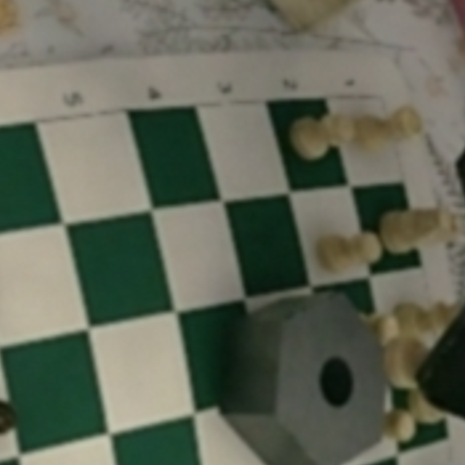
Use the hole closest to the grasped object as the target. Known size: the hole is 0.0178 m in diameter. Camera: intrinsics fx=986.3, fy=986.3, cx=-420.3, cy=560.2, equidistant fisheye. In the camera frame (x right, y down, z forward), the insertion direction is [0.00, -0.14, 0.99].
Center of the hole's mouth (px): [336, 382]
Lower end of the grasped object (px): [398, 361]
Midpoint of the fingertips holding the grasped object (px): [425, 349]
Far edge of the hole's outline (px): [353, 381]
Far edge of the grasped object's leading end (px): [414, 361]
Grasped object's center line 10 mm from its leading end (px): [418, 361]
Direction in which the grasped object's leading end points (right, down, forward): [0.01, -0.16, 0.99]
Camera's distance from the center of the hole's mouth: 38.1 cm
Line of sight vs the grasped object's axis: 47°
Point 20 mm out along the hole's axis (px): [373, 382]
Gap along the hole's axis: 29.7 mm
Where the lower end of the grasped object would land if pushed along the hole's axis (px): [342, 363]
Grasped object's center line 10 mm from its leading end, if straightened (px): [419, 360]
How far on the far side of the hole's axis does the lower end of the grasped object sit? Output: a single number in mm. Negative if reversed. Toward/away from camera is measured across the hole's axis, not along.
3.7
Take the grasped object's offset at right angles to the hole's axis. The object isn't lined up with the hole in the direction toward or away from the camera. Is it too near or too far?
Too far
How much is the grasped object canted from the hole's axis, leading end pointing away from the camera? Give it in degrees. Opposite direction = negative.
1
